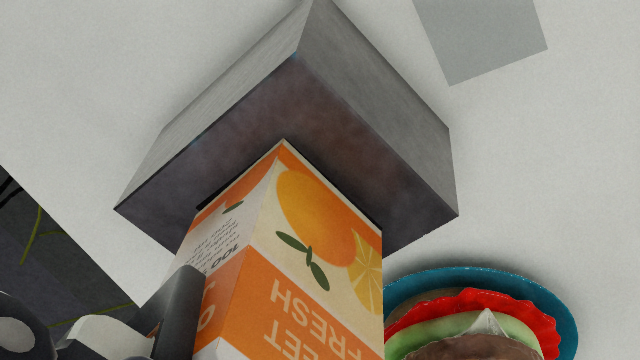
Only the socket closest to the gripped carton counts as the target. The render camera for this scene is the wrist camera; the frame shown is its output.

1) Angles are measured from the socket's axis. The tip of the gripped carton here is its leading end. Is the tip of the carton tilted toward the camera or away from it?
away
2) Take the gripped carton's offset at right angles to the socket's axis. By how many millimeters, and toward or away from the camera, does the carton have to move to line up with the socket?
3 mm away from the camera.
